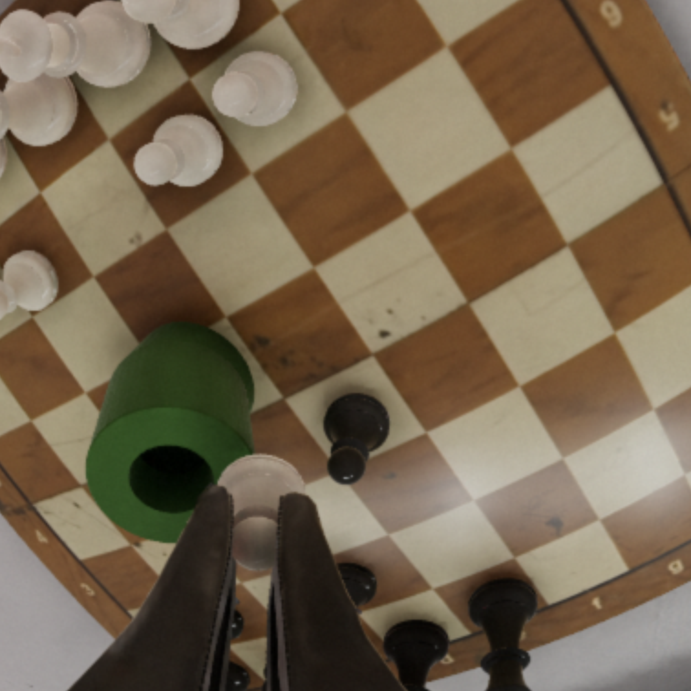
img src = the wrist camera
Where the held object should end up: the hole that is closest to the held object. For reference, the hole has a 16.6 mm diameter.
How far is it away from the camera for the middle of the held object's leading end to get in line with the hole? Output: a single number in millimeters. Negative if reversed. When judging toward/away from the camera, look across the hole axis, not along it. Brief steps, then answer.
Leading end at (260, 493), hole at (171, 480)
Gap along the axis ≈ 12.0 mm
Pushed straight in, it lands at (255, 458)
Its miss has a component of 20.9 px toward the camera
Scale that way ≈ 4.17 px/mm
Offset = 20.9 / 4.17 = 5.0 mm
Final answer: 5.0
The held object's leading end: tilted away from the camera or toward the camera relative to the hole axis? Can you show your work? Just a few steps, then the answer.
If it were straight, the held object would be seen about 36° from end-on
It's seen about 23° from end-on
Its back end leans 36 - 23 = 13° toward the camera, so its leading end points away from the camera
Final answer: away
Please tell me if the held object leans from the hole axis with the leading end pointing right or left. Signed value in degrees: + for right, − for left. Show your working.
Leading end at (260, 493)
20 mm back along its center line: (257, 544)
If it were straight, that would be at (272, 567)
The difference has a component of 14.0 px left
At about 6.74 px/mm, that's 14.0 / 6.74 = 2.1 mm
Its back end leans asin(2.1 / 20) = 6° that way, so its leading end points right
Final answer: 6
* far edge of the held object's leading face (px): (260, 532)
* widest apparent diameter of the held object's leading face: 90 px
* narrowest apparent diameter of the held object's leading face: 78 px
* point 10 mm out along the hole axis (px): (169, 510)
